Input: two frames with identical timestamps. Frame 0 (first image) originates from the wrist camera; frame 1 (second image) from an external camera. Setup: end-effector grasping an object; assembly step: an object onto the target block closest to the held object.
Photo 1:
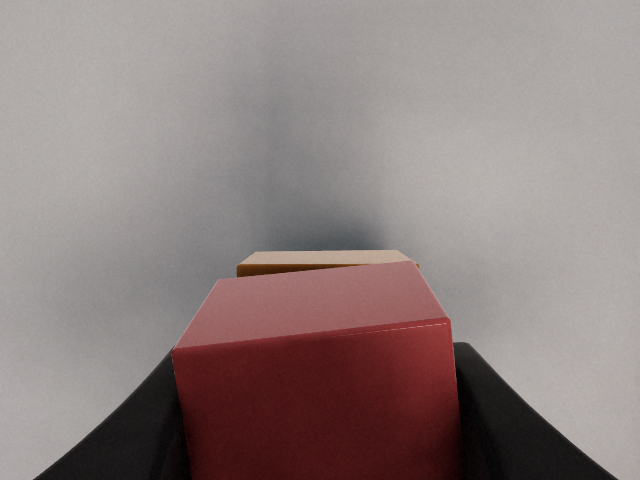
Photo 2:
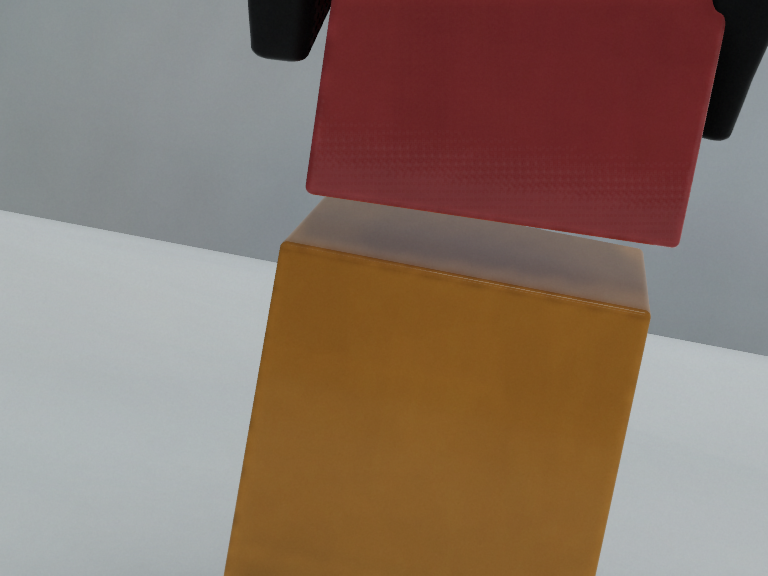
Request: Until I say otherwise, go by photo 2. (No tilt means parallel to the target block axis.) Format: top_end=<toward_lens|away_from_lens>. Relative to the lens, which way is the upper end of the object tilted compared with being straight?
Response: top_end=toward_lens

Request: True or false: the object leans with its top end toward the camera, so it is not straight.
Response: True
